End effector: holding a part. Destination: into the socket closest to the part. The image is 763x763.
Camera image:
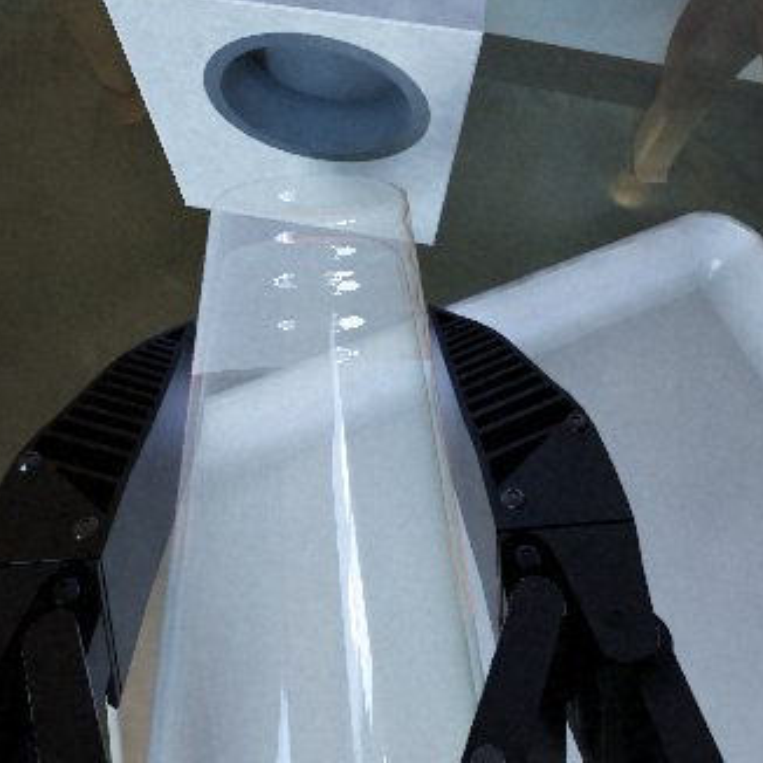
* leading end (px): (310,197)
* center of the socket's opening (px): (315,104)
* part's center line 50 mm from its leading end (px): (315,422)
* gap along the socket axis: 27.1 mm
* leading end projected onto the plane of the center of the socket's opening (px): (330,107)
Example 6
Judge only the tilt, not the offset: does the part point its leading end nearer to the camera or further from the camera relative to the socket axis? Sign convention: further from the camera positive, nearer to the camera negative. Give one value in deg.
-10
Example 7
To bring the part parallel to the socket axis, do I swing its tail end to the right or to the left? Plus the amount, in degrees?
left, 14°
